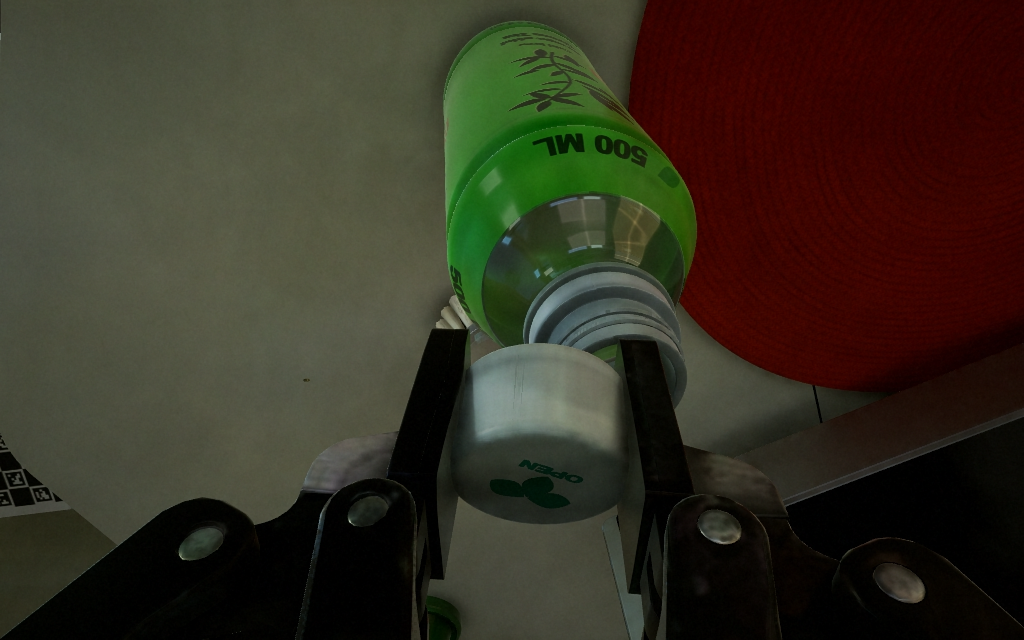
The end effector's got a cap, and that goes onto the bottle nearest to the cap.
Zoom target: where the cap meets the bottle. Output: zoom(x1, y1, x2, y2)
zoom(240, 80, 730, 570)
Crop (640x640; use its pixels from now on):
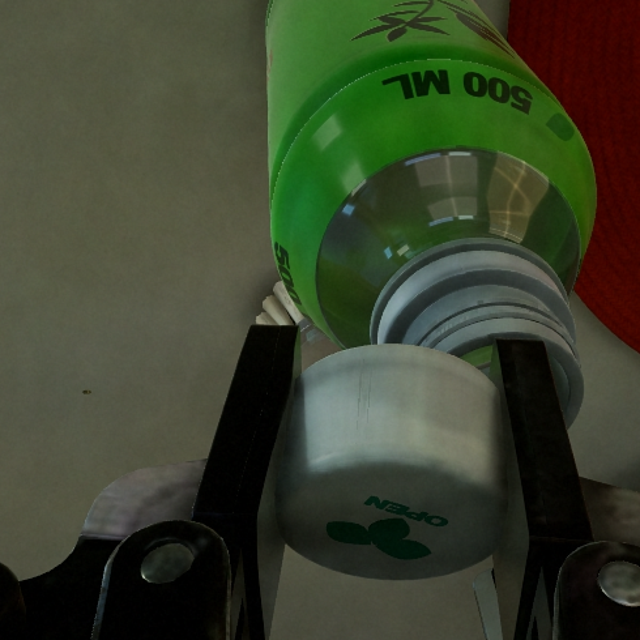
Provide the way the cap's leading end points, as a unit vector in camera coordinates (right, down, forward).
[0.05, -0.72, 0.69]
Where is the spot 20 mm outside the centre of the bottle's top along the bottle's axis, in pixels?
(533, 506)
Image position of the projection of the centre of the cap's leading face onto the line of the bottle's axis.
(507, 430)
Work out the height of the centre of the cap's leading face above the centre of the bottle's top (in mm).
6
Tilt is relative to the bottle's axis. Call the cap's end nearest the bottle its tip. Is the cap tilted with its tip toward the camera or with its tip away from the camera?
It's tilted 11° with its tip toward the camera.
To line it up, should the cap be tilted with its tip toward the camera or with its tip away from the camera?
Tilt it 11° with its tip away from the camera.
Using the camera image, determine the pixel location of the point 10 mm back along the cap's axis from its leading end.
(392, 476)
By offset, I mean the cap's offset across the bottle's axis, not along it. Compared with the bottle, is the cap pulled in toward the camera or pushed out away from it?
Pulled in
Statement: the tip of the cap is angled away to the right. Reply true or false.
true
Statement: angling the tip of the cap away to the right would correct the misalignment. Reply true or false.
false
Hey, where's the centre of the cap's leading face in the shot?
(393, 413)
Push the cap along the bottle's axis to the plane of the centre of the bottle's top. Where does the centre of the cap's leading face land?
(388, 386)
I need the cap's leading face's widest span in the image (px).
223
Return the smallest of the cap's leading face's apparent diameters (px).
136
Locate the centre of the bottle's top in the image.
(497, 404)
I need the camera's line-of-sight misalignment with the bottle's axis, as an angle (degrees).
42
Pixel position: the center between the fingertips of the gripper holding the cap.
(394, 388)
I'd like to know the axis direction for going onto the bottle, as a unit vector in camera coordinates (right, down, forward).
[-0.09, -0.55, 0.83]
